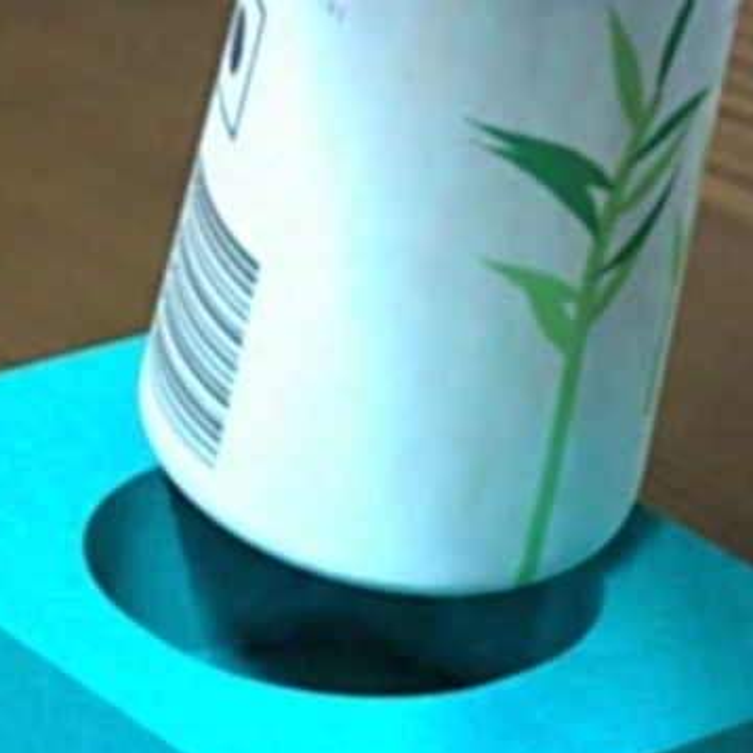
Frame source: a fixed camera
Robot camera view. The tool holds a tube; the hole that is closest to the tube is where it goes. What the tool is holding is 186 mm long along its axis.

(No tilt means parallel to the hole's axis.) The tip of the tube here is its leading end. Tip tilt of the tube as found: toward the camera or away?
As found, the tip is tilted 9.9° away from the camera.

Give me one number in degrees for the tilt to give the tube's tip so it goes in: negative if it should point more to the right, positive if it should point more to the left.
-5.1°

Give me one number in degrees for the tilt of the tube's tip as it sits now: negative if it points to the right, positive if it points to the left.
+5.1°

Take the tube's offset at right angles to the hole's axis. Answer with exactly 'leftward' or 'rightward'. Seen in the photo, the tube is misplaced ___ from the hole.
rightward

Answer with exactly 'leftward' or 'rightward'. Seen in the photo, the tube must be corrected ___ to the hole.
leftward

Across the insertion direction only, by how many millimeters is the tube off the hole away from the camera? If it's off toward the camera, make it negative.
+11.4 mm

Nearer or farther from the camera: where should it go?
nearer
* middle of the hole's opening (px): [345, 561]
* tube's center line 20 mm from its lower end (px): [428, 271]
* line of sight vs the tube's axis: 54.5°
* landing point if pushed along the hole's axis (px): [380, 511]
